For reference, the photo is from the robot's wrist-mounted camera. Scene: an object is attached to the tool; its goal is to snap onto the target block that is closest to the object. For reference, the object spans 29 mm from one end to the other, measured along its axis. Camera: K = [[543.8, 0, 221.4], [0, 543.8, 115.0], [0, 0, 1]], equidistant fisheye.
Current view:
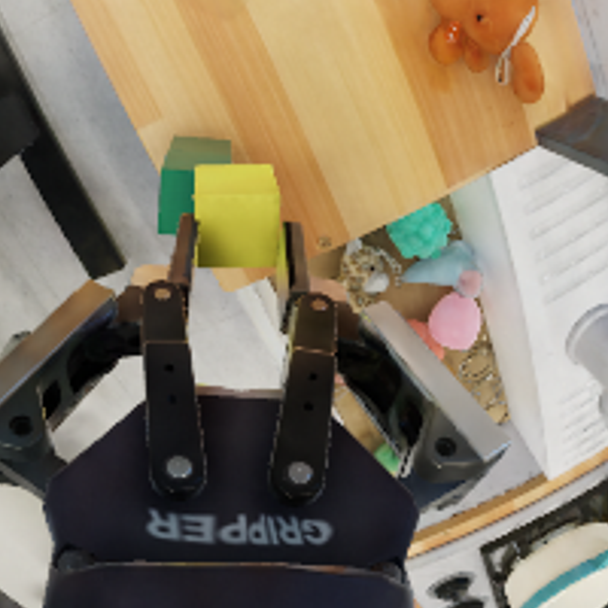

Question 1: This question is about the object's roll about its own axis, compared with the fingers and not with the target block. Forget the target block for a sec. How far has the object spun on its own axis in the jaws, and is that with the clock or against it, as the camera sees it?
6 degrees against the clock

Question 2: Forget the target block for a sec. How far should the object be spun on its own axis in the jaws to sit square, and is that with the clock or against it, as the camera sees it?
6 degrees with the clock

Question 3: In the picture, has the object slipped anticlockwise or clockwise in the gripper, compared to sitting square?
anticlockwise

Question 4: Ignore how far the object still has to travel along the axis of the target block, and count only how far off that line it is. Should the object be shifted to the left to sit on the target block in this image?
Yes

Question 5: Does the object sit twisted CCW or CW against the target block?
It sits twisted 5° CCW.

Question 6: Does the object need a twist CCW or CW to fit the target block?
It needs a 5° twist CW.

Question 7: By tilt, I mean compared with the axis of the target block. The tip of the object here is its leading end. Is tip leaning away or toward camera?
toward

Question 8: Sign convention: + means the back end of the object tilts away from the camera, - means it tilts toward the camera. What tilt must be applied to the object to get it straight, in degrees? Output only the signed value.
-4

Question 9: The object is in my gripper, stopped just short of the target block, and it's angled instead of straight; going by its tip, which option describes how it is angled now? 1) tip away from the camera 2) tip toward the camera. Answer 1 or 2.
2

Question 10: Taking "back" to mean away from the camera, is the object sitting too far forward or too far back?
too far forward

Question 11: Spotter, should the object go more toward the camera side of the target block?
No
